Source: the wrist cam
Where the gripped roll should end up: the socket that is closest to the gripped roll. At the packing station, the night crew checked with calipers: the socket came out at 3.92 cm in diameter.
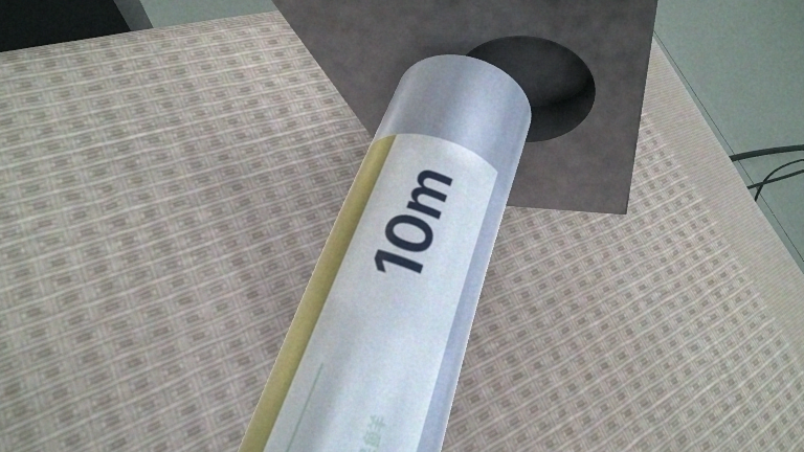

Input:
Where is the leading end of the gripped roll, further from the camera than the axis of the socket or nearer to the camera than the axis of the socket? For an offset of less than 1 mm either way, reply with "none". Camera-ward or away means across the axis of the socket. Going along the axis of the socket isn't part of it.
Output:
none

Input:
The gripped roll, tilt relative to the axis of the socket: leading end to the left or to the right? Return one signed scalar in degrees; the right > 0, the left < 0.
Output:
1

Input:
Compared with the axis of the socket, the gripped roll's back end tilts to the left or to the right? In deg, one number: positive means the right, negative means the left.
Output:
-1
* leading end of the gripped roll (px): [462, 108]
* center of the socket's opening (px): [517, 97]
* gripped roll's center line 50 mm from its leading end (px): [403, 272]
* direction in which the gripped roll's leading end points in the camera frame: [0.33, -0.87, 0.36]
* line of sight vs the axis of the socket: 46 deg
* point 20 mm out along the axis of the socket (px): [502, 155]
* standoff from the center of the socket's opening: 0.80 cm
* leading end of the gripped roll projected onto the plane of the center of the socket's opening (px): [469, 87]
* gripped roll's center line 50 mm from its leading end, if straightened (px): [406, 273]
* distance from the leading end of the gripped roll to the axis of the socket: 1.39 cm
